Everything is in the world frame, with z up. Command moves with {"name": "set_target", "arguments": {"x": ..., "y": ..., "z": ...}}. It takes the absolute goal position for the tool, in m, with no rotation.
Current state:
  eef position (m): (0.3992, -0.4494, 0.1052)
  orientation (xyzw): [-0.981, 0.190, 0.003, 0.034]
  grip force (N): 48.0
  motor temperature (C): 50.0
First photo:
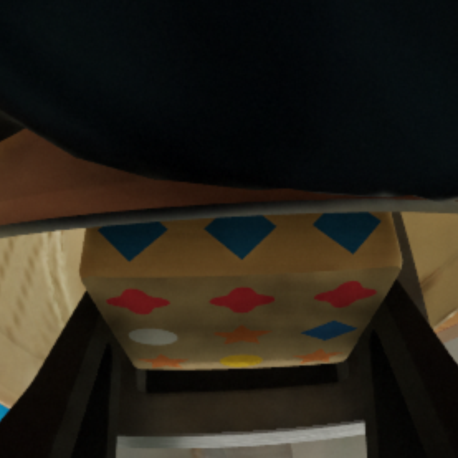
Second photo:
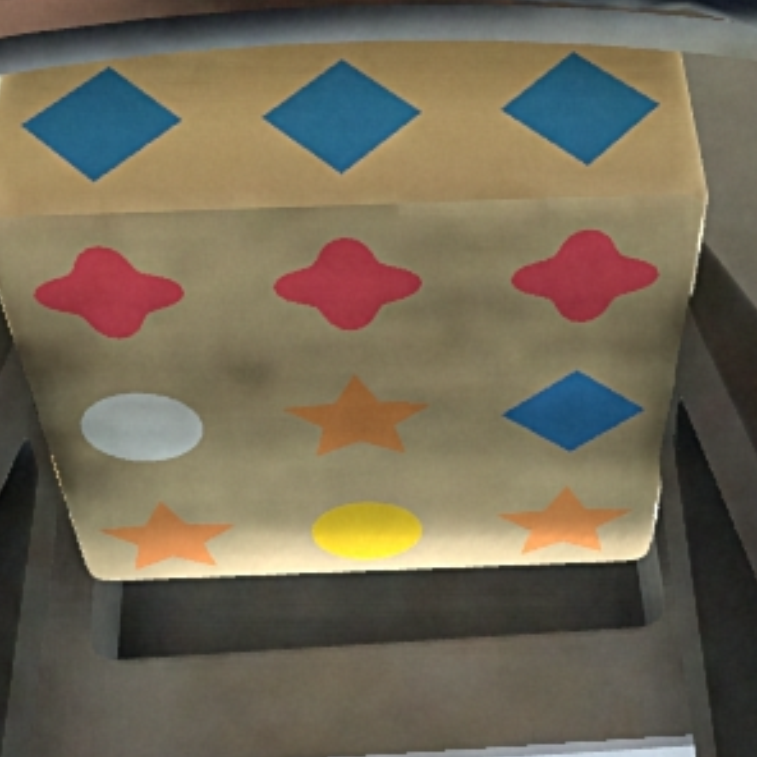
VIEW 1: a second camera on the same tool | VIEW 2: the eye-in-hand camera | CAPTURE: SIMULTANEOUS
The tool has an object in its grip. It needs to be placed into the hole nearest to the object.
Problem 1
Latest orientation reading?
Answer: [-0.981, 0.190, 0.003, 0.034]
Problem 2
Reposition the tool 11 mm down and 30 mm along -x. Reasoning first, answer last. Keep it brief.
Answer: Now at (0.3992, -0.4494, 0.1052)
Move by (-0.0300, 0.0000, -0.0110)
x: 0.3992 - 0.0300 = 0.3692
y: -0.4494 + 0.0000 = -0.4494
z: 0.1052 - 0.0110 = 0.0942
Final answer: {"name": "set_target", "arguments": {"x": 0.3692, "y": -0.4494, "z": 0.0942}}
